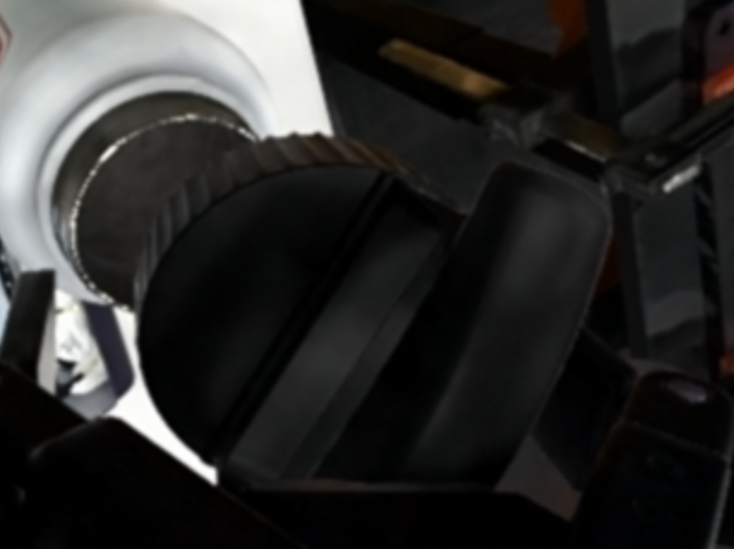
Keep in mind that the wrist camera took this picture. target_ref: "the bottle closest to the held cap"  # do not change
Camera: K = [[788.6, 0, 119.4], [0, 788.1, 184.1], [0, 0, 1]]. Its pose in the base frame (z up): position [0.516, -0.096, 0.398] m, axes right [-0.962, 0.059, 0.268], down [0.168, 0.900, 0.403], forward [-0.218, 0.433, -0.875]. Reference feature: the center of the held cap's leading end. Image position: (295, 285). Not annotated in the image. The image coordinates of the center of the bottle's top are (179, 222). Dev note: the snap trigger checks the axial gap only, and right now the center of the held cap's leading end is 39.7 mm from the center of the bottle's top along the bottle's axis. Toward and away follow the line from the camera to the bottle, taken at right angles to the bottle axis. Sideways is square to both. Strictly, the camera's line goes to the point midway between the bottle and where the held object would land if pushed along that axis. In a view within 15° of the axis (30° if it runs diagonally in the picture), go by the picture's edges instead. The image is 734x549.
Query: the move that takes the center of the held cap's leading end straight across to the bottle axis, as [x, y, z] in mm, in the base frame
[12.2, 2.3, 0.0]
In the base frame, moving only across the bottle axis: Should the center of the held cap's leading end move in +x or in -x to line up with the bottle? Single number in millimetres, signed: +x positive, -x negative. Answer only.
12
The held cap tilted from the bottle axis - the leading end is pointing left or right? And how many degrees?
9 degrees right
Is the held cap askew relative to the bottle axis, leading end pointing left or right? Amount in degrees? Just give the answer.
9 degrees right
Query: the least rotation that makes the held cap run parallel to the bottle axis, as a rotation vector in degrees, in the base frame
[-7, -15, 0]
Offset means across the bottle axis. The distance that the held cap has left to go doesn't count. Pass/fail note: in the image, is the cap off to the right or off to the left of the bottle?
Off to the right
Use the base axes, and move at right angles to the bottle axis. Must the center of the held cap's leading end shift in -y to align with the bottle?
no
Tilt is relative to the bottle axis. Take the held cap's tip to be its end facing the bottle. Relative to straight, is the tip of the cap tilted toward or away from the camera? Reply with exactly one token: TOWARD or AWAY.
AWAY
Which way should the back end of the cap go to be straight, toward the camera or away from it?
Away from the camera, by 14°.
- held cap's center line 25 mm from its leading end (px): (325, 346)
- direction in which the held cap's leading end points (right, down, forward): [0.00, -0.32, 0.95]
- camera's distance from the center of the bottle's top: 20.1 cm
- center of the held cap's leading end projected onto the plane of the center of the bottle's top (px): (224, 206)
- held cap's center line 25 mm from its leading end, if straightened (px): (358, 355)
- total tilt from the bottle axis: 16 degrees
